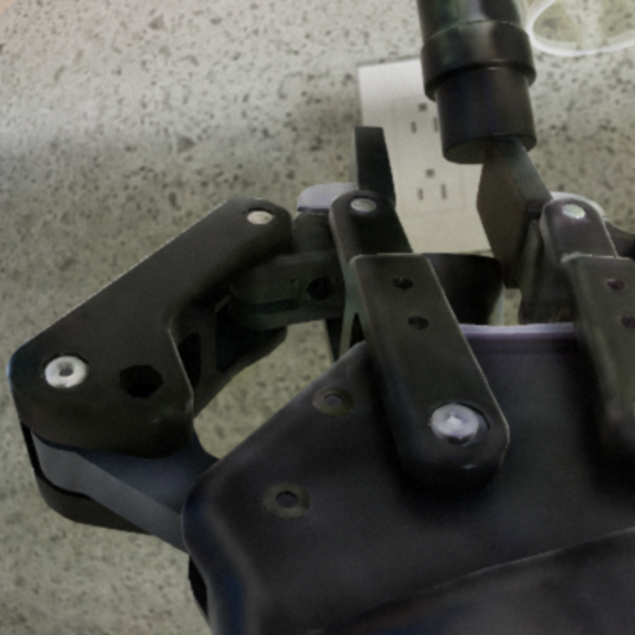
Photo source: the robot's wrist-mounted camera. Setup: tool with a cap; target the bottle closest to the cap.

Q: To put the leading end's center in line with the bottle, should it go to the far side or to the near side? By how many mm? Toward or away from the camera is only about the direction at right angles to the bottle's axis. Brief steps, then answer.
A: Leading end at (436, 261), bottle at (490, 150)
Gap along the axis ≈ 28.6 mm
Pushed straight on, it lands at (424, 142)
Its miss has a component of 17.4 px to the near side
Scale that way ≈ 1.22 px/mm
Offset = 17.4 / 1.22 = 14.3 mm
So: far side, 14.3 mm
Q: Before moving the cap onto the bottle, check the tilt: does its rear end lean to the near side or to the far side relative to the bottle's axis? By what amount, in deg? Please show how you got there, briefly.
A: If it were straight, the cap would be seen about 82° from end-on
It's seen about 82° from end-on
Its rear end leans 82 - 82 = 0°
So: 0°
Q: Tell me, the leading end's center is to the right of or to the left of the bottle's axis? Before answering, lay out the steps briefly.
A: Leading end at (436, 261), bottle at (490, 150)
Gap along the axis ≈ 28.6 mm
Pushed straight on, it lands at (424, 142)
Its miss has a component of 64.0 px left
Scale that way ≈ 4.07 px/mm
Offset = 64.0 / 4.07 = 15.7 mm
So: left
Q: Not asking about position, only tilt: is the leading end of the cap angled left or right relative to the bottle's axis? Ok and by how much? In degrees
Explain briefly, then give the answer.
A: Leading end at (436, 261)
10 mm back along its center line: (435, 305)
If it were straight, that would be at (440, 305)
The difference has a component of 5.3 px left
At about 4.51 px/mm, that's 5.3 / 4.51 = 1.2 mm
Its rear end leans asin(1.2 / 10) = 7° that way, so its leading end points right
So: right, 7°
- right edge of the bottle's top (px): (538, 144)
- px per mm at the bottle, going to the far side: 1.1
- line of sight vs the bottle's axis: 73°
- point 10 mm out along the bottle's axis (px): (495, 188)
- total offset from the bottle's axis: 21.2 mm
